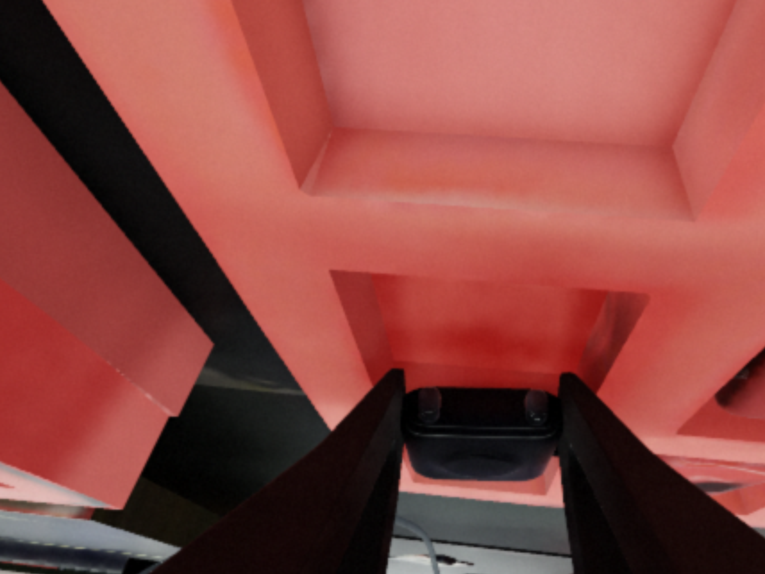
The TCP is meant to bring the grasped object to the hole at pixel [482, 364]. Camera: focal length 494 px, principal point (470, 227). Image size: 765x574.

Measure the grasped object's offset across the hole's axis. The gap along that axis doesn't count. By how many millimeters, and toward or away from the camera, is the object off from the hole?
28 mm away from the camera.

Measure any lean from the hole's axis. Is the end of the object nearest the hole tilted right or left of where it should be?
left
